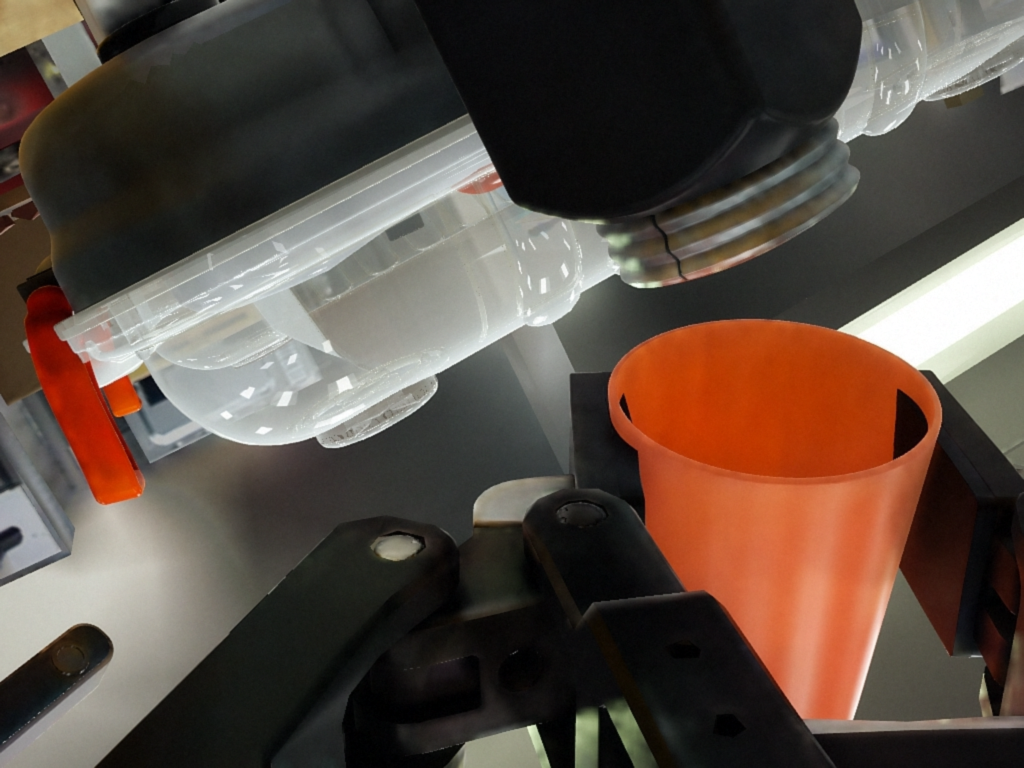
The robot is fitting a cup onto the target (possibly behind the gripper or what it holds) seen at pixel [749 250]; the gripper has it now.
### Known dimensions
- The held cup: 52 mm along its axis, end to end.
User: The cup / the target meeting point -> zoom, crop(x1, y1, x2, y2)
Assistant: crop(424, 168, 1024, 768)
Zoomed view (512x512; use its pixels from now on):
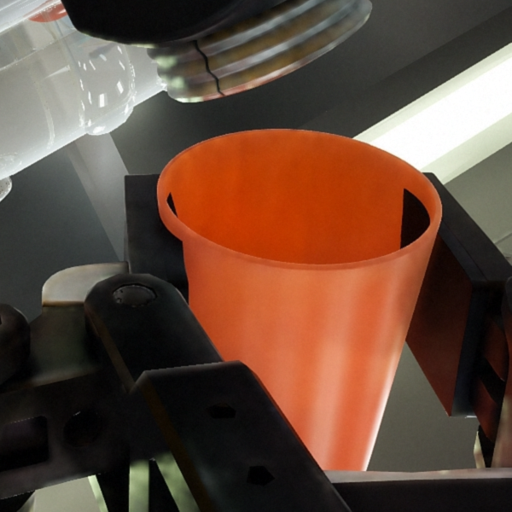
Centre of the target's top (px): (277,70)
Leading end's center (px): (297,187)
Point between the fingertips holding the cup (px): (271,224)
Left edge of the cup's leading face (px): (155,191)
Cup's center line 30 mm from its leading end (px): (282,352)
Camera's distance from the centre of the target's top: 15.0 cm
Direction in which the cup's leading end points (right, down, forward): [-0.03, -0.88, -0.48]
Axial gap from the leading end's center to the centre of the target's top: 16 mm
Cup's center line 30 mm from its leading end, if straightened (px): (373,360)
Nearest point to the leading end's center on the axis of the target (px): (321,171)
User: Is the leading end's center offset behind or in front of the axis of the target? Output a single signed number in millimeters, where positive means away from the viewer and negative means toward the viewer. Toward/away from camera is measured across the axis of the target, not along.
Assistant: -2
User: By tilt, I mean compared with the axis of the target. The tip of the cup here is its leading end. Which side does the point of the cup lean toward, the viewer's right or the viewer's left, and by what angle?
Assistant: The viewer's right, 25°
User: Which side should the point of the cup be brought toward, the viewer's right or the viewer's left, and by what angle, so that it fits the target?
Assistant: The viewer's left, 25°
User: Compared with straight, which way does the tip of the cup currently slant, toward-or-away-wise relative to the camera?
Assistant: Toward the camera
